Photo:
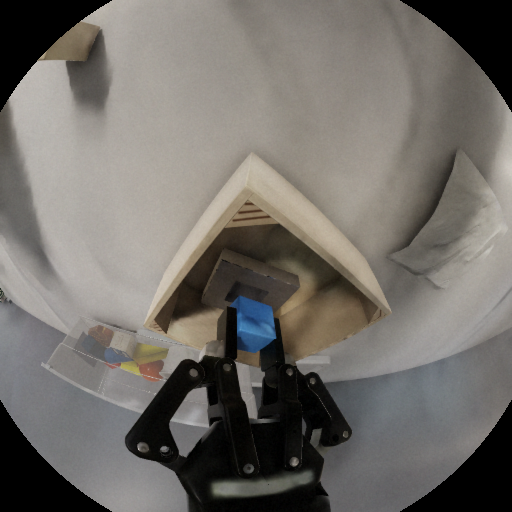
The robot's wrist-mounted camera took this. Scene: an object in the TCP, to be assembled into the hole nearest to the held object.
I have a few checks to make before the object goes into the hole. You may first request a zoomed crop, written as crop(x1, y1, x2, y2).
crop(180, 250, 300, 370)
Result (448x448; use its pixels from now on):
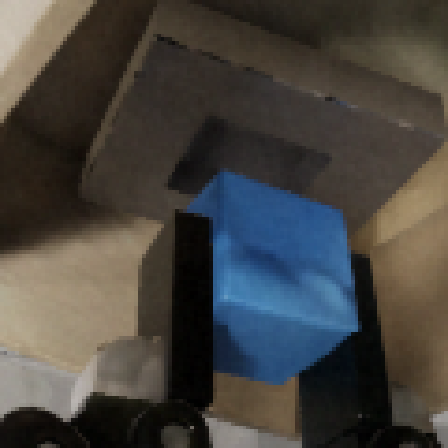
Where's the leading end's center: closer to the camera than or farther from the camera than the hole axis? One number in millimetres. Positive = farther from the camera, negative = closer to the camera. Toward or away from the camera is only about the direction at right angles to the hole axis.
-5
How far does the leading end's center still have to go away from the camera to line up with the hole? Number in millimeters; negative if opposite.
+5
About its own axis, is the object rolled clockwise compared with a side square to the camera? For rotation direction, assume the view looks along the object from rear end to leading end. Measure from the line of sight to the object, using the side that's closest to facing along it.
yes
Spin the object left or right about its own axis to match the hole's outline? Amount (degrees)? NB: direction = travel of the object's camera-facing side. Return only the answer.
7.3° left
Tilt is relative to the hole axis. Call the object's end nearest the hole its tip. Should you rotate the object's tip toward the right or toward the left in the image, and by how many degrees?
Toward the right, 4.3°
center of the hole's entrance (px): (246,172)
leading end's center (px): (250,223)
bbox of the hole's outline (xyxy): [163, 114, 334, 221]
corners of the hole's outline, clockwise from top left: (208,114), (334,156), (278,221), (163,187)
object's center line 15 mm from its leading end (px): (252,284)
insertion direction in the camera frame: [0.01, -0.65, 0.76]
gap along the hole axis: 18 mm
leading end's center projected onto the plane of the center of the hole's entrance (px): (253,159)
